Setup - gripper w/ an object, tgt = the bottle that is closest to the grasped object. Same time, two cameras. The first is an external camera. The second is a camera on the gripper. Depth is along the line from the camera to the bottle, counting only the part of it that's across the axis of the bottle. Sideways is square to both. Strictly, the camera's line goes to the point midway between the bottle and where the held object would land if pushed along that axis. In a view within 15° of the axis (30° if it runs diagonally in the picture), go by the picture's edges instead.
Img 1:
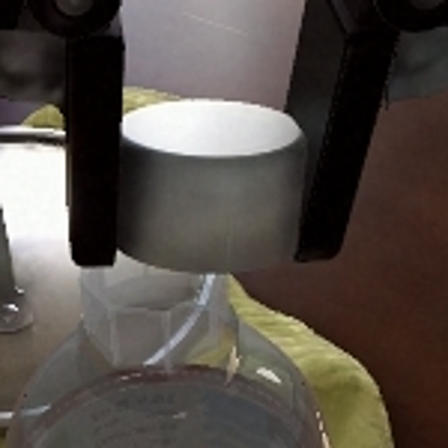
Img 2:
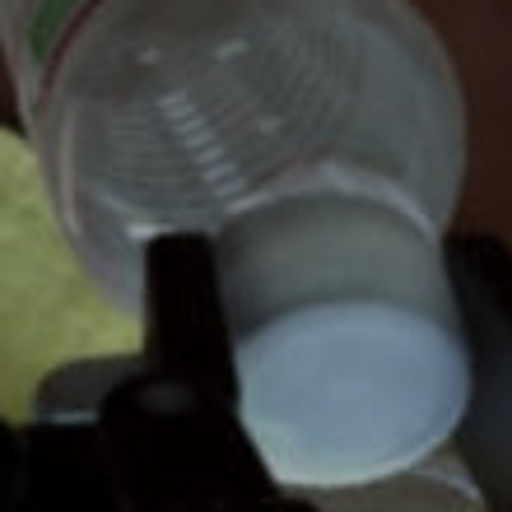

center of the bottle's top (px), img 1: (153, 266)
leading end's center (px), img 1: (203, 234)
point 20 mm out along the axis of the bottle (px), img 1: (146, 162)
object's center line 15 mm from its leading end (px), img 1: (209, 138)
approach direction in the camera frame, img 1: [0.09, 0.63, 0.77]
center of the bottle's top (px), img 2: (355, 287)
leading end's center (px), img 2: (314, 293)
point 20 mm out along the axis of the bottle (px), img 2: (412, 366)
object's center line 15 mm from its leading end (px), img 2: (334, 386)
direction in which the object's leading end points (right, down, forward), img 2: [-0.02, -0.56, 0.83]
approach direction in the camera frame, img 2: [-0.13, -0.31, 0.94]
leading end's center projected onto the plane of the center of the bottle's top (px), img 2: (294, 263)
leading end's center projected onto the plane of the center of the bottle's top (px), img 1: (204, 275)

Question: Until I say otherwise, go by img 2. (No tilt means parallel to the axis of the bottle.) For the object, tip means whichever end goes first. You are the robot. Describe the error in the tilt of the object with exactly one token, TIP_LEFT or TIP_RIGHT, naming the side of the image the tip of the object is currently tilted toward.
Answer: TIP_RIGHT

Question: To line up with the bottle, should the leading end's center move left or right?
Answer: right

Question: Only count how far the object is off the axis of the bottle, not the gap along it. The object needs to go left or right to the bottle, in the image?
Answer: Right

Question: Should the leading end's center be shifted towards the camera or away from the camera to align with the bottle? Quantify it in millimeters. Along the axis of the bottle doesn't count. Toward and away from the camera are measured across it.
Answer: away, 7.5 mm

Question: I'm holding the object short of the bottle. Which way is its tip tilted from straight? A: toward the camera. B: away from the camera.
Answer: A

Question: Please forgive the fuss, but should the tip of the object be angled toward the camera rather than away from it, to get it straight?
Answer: No

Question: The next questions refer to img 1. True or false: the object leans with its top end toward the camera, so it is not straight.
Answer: False
